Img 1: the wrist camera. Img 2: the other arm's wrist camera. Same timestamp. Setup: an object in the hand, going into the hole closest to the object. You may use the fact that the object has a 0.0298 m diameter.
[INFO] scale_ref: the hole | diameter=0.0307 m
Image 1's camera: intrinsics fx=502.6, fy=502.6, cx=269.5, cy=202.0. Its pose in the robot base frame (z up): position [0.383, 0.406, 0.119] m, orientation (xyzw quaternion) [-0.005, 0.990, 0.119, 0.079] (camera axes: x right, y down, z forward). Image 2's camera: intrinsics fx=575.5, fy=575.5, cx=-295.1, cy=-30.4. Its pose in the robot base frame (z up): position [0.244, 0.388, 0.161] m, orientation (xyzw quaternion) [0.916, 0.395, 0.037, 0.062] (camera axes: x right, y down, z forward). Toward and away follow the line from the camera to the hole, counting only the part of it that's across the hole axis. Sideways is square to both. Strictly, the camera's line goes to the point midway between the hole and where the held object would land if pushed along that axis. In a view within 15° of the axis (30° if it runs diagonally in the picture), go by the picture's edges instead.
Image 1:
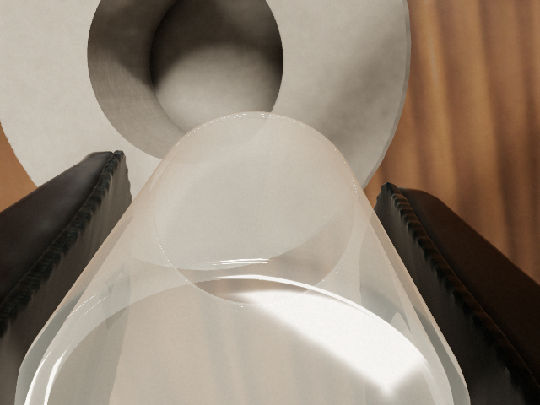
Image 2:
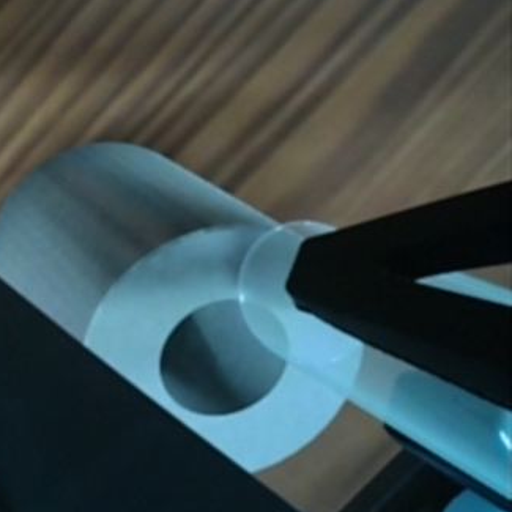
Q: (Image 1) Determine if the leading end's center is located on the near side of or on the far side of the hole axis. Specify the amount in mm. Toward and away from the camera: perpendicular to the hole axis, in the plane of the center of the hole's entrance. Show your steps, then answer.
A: Image 1: leading end at (254, 216), hole at (182, 62)
Image 2: leading end at (307, 291), hole at (224, 358)
Let g be the gap along the axis, d the offset away from image 1's camera, and s the offset downward in image 1
s ≈ 24.5 mm
In image 1 it looks -11.1 mm out along the axis: 0.32 g + 0.83 d - 0.45 s = -11.1
In image 2 it looks 0.9 mm out along the axis: 0.81 g + 0.56 d - 0.17 s = 0.9
Solving: g = 8.6 mm, d = -3.4 mm
Final answer: near side, 3.4 mm
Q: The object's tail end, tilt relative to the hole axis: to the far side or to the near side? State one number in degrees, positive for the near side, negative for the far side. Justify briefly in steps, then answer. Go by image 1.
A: Leading end at (254, 216)
30 mm back along its center line: (247, 349)
If it were straight, that would be at (187, 310)
The difference has a component of 35.4 px to the near side
At about 11.04 px/mm, that's 35.4 / 11.04 = 3.2 mm
Its tail end leans asin(3.2 / 30) = 6° that way, so its leading end points to the far side
Final answer: 6
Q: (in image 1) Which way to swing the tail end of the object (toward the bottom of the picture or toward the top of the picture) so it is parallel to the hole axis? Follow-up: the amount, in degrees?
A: up, 10°
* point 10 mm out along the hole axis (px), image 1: (157, 60)
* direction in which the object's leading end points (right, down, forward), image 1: [-0.01, -0.35, 0.94]
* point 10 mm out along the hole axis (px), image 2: (266, 396)
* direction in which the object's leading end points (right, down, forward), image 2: [0.01, 0.06, 1.00]
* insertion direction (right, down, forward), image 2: [-0.02, -0.14, 0.99]
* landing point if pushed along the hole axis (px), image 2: (267, 265)
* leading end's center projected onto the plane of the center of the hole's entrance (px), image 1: (264, 202)
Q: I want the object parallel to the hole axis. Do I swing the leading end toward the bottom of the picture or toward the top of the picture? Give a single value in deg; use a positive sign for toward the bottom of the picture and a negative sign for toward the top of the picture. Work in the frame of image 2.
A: -8
